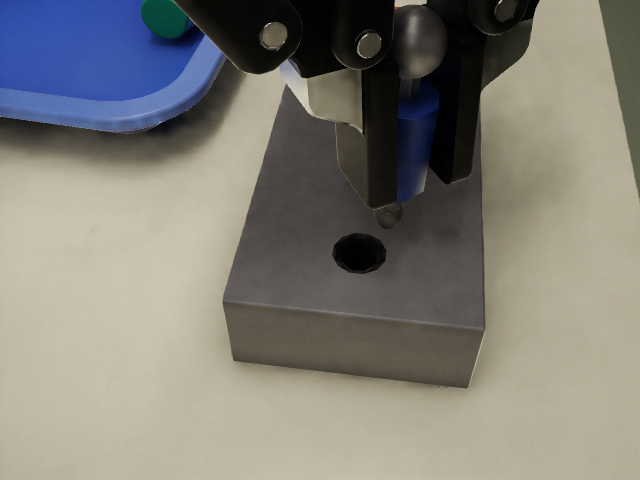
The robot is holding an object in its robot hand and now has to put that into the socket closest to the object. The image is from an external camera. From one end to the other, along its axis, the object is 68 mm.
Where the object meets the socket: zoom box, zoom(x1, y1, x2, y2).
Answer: zoom(320, 180, 470, 330)
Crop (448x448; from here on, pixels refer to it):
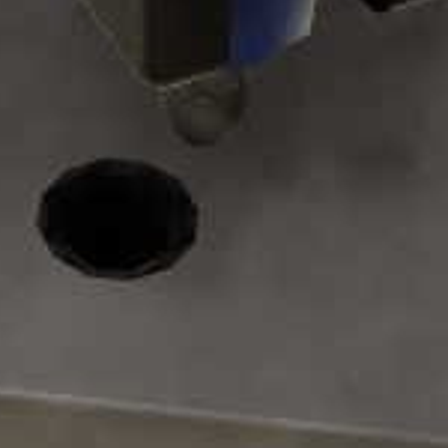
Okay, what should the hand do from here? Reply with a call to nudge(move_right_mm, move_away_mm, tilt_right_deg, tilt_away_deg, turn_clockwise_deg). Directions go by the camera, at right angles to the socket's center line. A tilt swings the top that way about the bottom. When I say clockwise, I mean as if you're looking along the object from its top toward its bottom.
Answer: nudge(-7.1, -5.2, -1, 4, 0)
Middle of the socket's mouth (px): (117, 218)
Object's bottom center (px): (200, 128)
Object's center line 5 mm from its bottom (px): (205, 93)
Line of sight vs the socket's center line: 41°
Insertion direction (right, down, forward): [0.01, 0.67, 0.74]
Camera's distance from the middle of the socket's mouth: 19.5 cm
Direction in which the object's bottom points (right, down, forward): [-0.01, 0.61, 0.79]
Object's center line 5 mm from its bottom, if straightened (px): (203, 90)
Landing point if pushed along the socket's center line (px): (195, 182)
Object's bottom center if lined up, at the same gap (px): (120, 163)
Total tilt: 5°
